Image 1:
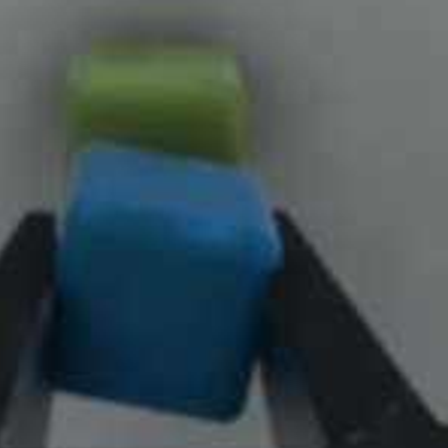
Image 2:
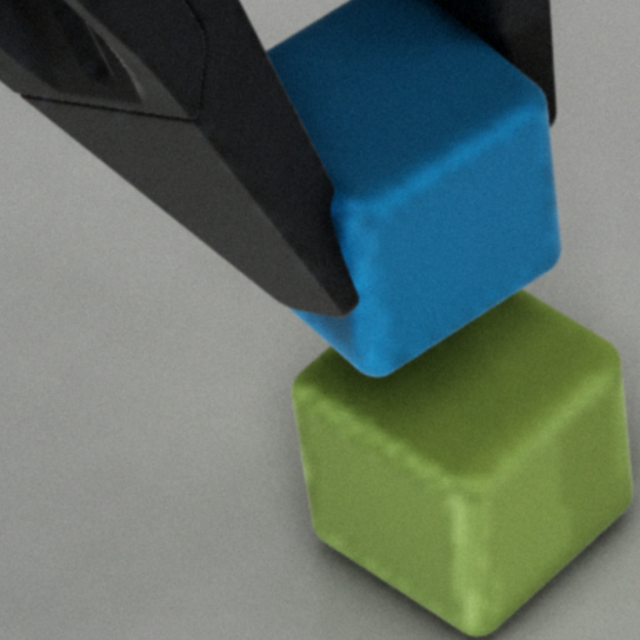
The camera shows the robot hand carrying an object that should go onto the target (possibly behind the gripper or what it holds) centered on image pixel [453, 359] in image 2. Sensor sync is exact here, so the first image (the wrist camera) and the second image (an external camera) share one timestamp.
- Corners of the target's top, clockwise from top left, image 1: (68, 85), (242, 89), (234, 249), (67, 243)
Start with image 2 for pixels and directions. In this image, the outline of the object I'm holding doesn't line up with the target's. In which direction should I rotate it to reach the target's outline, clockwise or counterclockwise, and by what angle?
Counterclockwise, 9°.
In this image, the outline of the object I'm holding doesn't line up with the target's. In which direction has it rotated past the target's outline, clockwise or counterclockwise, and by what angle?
Clockwise, 9°.
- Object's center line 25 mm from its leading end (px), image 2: (375, 94)
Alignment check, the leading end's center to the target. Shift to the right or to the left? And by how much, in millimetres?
Right, 4.4 mm
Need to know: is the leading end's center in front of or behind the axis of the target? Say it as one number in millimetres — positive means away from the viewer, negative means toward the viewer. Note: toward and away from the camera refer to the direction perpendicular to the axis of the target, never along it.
4.6
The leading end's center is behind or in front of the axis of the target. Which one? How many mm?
Behind, 4.6 mm
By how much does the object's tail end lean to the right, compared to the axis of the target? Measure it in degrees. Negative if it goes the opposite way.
0
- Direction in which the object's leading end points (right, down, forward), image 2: [0.09, 0.65, 0.75]
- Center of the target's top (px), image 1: (152, 168)
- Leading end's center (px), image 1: (154, 236)
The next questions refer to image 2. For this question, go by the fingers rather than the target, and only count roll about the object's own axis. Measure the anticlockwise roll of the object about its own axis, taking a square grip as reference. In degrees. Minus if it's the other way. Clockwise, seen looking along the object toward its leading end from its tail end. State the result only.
-12
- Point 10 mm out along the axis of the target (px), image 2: (445, 295)
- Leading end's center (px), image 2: (397, 265)
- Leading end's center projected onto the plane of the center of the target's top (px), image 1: (152, 208)
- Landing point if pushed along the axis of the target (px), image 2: (407, 333)
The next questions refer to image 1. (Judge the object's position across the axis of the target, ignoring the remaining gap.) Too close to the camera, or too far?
Too far.
